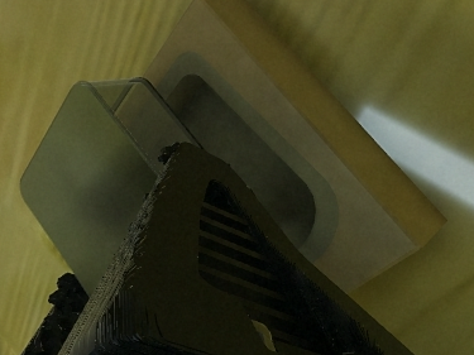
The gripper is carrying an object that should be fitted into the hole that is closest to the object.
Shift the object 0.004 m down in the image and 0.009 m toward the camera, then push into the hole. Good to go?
Yes. It's already straight, so go ahead.
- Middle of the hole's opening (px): (204, 195)
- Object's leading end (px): (155, 198)
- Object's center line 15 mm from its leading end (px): (122, 210)
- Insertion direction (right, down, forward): [0.66, -0.25, 0.71]
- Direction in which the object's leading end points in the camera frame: [0.64, -0.26, 0.72]
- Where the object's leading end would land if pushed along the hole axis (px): (180, 189)
